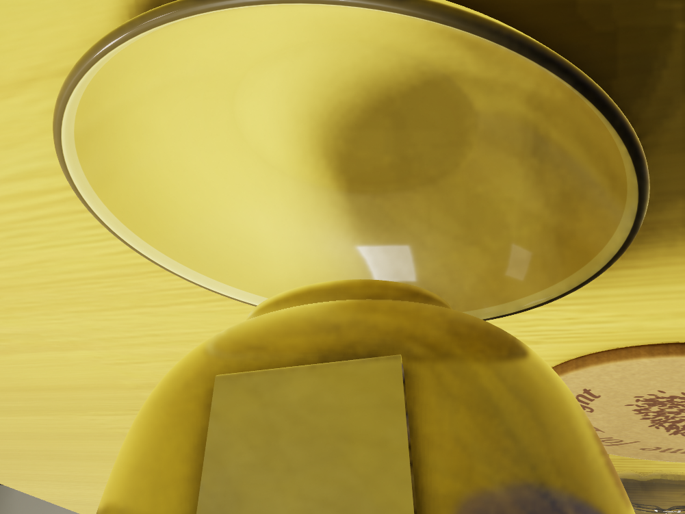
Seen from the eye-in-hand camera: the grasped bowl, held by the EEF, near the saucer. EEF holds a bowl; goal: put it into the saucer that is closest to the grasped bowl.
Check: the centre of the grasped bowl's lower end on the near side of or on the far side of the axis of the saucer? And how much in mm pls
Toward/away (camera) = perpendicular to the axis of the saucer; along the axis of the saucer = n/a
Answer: Far side, 3 mm
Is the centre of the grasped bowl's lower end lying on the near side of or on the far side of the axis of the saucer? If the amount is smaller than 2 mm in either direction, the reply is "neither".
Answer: Far side
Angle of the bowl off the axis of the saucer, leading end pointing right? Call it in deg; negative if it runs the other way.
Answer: -10
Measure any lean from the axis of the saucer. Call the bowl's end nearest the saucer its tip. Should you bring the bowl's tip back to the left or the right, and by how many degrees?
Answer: The right, 10°
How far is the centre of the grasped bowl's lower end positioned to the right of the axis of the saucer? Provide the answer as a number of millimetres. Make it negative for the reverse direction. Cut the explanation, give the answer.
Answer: 4
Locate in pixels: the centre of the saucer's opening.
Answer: (344, 210)
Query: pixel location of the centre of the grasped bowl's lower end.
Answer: (349, 326)
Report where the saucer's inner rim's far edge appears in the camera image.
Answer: (330, 319)
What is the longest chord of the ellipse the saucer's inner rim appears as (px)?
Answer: 569 px
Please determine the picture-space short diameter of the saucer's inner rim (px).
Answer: 308 px
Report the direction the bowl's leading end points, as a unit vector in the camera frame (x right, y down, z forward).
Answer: [-0.04, -0.88, 0.47]
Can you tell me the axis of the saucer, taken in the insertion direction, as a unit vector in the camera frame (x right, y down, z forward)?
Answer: [0.13, -0.88, 0.46]
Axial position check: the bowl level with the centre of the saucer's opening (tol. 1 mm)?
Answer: No
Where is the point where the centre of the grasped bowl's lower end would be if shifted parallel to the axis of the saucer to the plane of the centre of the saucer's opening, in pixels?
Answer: (363, 222)
